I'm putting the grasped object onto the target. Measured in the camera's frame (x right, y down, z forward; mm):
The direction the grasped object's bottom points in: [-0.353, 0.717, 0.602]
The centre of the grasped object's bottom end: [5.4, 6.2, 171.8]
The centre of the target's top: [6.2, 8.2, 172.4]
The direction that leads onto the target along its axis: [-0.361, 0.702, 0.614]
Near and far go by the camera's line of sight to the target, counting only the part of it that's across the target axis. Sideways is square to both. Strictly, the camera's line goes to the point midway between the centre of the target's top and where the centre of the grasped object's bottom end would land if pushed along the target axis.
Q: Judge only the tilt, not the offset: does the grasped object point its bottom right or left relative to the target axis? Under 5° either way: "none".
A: none

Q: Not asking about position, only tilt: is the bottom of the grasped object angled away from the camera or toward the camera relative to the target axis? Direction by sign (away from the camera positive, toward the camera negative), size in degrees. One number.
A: -1

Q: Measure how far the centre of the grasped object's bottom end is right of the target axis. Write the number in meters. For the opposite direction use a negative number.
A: -0.002
